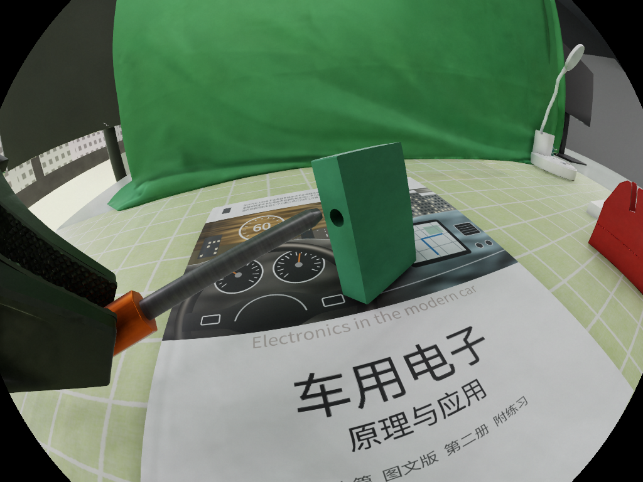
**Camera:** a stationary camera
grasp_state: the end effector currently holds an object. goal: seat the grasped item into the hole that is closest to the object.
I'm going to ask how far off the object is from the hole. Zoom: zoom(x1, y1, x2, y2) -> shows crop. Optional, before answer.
zoom(220, 150, 370, 300)
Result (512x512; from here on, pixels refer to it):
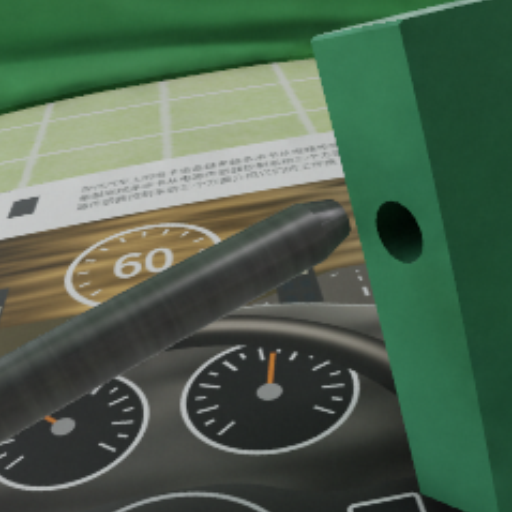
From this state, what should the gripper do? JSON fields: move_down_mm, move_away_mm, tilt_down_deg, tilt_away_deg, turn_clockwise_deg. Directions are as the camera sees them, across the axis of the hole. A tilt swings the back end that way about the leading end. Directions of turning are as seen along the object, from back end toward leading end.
{"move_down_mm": 3.9, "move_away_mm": 1.2, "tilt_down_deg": -3, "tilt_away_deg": -4, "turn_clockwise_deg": 0}
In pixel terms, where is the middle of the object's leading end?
(336, 218)
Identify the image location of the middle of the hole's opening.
(398, 232)
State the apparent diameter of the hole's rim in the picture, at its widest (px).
66
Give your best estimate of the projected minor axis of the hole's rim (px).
41
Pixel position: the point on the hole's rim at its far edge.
(380, 240)
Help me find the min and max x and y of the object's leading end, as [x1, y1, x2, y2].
[320, 194, 353, 241]
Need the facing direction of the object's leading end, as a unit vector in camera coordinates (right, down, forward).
[0.76, -0.45, 0.47]
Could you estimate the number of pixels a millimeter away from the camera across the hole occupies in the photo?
6.1
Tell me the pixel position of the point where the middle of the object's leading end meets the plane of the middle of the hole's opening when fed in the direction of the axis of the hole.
(389, 194)
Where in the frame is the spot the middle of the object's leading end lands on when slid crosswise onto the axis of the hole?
(348, 257)
